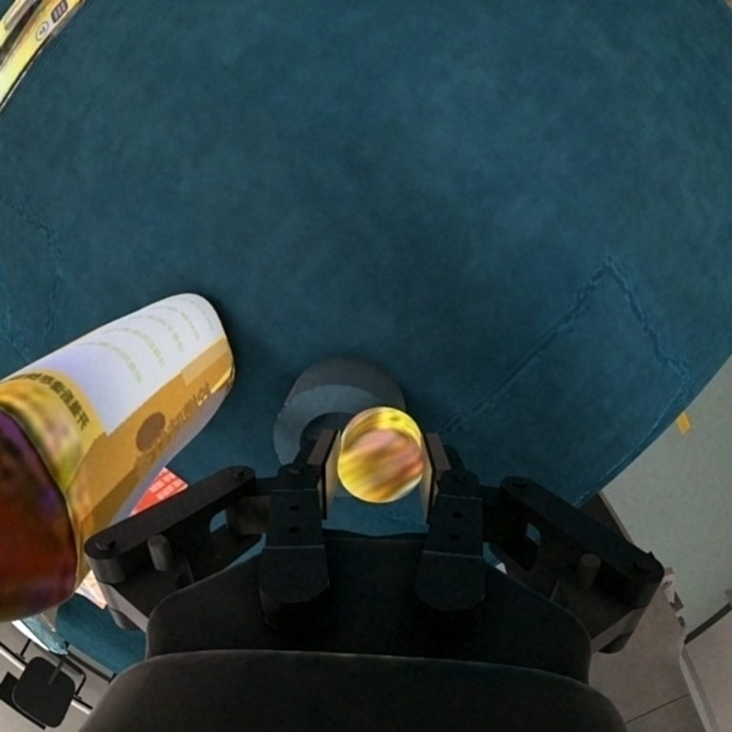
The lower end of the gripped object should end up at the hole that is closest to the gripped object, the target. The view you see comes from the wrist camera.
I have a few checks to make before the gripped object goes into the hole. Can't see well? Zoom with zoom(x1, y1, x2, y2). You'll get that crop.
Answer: zoom(250, 310, 560, 620)
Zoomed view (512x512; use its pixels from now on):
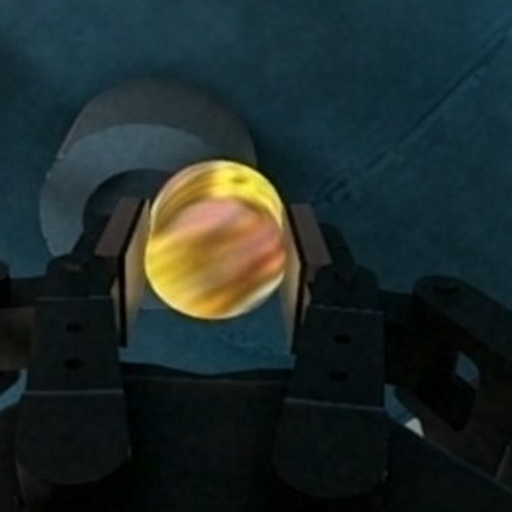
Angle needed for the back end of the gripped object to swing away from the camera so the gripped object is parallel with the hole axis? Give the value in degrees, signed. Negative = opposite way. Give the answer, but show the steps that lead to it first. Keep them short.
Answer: Leading end at (216, 220)
20 mm back along its center line: (214, 260)
If it were straight, that would be at (214, 266)
The difference has a component of 6.1 px toward the camera
At about 3.34 px/mm, that's 6.1 / 3.34 = 1.8 mm
Its back end leans asin(1.8 / 20) = 5° that way, so its leading end points away from the camera
=> 5
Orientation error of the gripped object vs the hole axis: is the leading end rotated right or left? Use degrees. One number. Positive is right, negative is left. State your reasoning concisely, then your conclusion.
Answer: Leading end at (216, 220)
20 mm back along its center line: (214, 260)
If it were straight, that would be at (214, 266)
The difference has a component of 1.6 px left
At about 4.24 px/mm, that's 1.6 / 4.24 = 0.4 mm
Its back end leans asin(0.4 / 20) = 1° that way, so its leading end points right
=> 1
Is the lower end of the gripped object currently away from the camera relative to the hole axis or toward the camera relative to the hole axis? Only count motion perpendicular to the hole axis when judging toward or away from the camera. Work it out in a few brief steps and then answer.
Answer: Leading end at (216, 220), hole at (147, 226)
Gap along the axis ≈ 13.1 mm
Pushed straight in, it lands at (217, 194)
Its miss has a component of 41.3 px toward the camera
Scale that way ≈ 2.9 px/mm
Offset = 41.3 / 2.9 = 14.2 mm
=> toward
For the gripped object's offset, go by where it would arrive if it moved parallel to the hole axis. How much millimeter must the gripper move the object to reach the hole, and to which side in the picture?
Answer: 18.8 mm to the left
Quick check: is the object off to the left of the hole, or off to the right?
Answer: It's off to the right.
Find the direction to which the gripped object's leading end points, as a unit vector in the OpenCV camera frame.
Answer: [0.07, -0.29, 0.96]
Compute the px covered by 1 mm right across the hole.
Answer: 3.4
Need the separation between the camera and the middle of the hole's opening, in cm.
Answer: 18.3 cm
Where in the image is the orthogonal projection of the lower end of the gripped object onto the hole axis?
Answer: (141, 253)
